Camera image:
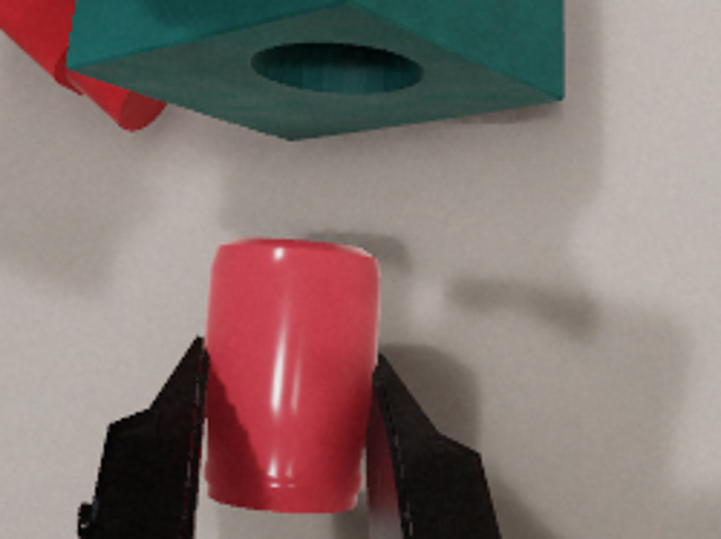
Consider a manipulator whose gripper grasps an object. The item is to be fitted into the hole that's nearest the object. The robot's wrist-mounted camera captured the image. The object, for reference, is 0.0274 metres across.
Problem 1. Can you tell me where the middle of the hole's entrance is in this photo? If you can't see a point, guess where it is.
(337, 70)

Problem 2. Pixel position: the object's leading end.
(297, 245)

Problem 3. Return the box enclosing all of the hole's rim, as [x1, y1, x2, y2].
[249, 42, 424, 94]

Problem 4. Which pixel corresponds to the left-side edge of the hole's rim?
(249, 63)

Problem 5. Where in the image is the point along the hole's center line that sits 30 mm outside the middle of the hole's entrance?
(325, 252)

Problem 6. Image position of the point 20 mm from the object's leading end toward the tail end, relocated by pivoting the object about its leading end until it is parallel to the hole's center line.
(290, 367)

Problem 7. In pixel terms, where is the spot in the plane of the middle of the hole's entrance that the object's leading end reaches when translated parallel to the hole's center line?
(309, 77)

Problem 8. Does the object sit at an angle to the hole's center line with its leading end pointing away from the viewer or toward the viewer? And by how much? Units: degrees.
Toward, 3°

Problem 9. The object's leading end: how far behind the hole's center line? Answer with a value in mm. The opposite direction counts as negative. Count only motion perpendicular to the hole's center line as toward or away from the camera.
5.4
